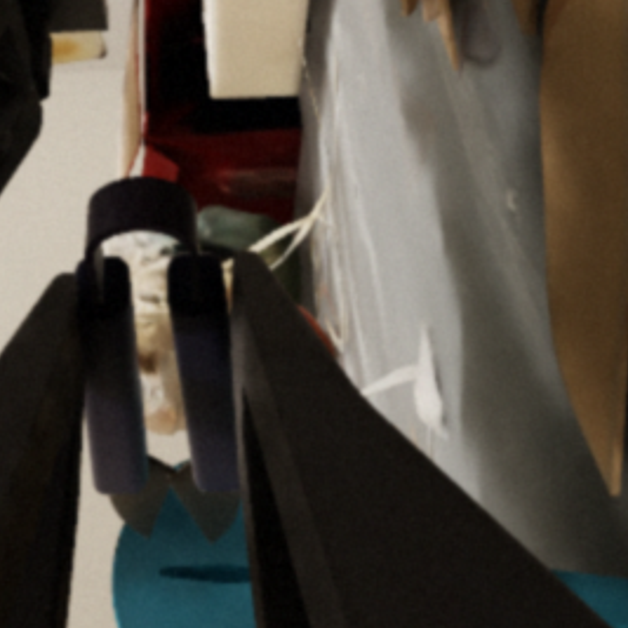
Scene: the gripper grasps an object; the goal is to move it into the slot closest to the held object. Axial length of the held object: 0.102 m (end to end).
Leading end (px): (179, 542)
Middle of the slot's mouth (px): (224, 573)
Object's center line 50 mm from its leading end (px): (165, 418)
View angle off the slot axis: 16 degrees
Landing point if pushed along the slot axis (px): (180, 548)
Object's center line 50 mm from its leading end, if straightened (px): (166, 416)
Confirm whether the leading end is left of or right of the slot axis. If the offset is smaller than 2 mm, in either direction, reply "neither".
Left
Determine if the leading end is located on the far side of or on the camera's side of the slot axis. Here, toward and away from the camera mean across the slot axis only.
Far side
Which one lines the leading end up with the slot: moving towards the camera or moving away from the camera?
Towards
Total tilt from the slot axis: 0 degrees
